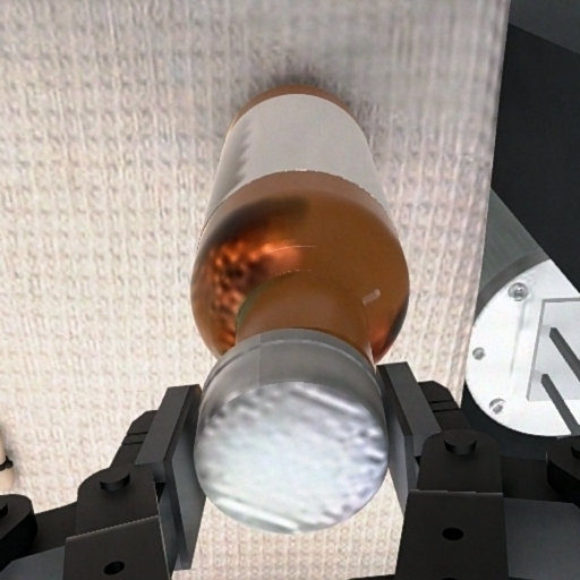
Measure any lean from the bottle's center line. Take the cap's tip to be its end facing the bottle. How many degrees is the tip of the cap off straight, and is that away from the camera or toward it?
3°, away from the camera

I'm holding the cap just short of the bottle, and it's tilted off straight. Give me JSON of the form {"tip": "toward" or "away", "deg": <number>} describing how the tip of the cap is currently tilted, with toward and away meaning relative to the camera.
{"tip": "away", "deg": 3}

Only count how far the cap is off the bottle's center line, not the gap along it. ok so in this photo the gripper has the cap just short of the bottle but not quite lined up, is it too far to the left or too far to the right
too far to the left
